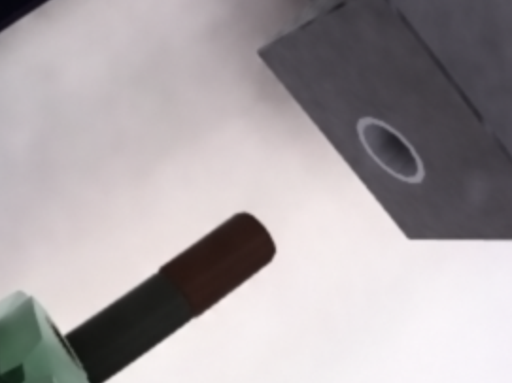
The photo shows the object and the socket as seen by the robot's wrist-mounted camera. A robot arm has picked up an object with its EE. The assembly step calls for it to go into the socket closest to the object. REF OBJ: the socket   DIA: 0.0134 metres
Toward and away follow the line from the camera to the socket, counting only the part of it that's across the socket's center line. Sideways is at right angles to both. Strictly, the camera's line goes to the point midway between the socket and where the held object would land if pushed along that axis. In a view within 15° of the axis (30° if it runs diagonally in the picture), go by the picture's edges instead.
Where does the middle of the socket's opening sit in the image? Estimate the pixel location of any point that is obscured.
[390, 150]

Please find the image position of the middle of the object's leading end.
[258, 233]

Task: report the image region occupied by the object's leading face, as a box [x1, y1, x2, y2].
[239, 208, 279, 257]

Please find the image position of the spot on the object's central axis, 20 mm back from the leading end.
[174, 295]

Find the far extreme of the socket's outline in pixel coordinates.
[379, 160]

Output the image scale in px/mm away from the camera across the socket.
2.2

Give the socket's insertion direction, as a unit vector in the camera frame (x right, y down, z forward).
[0.74, -0.59, 0.33]

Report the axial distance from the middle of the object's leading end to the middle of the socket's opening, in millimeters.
27.0

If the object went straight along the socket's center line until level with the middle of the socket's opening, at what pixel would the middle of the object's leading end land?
[355, 138]

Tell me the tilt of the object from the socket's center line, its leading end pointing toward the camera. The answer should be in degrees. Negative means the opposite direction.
-8.4

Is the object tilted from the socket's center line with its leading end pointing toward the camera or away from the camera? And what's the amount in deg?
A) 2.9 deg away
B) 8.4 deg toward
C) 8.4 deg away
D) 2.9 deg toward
C

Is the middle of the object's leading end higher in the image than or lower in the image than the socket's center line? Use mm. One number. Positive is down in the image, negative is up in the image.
-6.4

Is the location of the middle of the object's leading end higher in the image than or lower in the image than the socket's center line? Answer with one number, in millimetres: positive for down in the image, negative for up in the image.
-6.4

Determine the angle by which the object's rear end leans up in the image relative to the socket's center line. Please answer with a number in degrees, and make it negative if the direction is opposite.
5.7

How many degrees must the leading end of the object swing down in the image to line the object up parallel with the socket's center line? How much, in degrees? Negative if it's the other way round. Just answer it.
-5.7

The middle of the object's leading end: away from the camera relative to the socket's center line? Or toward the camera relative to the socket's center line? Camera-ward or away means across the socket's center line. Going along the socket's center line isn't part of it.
Away

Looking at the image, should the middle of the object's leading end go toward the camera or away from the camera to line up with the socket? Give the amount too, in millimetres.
7.2 mm toward
